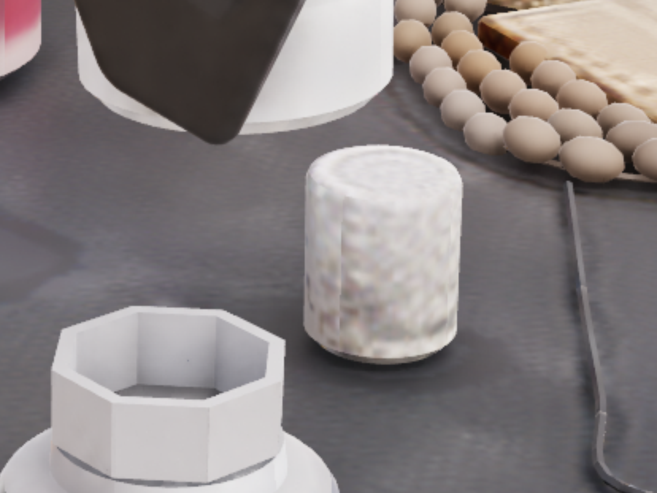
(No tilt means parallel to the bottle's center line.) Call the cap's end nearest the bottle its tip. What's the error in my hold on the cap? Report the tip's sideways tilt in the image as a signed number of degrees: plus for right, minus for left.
2°
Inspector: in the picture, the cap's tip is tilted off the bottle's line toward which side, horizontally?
Right
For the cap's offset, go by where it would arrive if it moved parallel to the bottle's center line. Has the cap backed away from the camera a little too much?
Yes
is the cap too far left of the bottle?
no
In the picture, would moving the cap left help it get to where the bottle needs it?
Yes
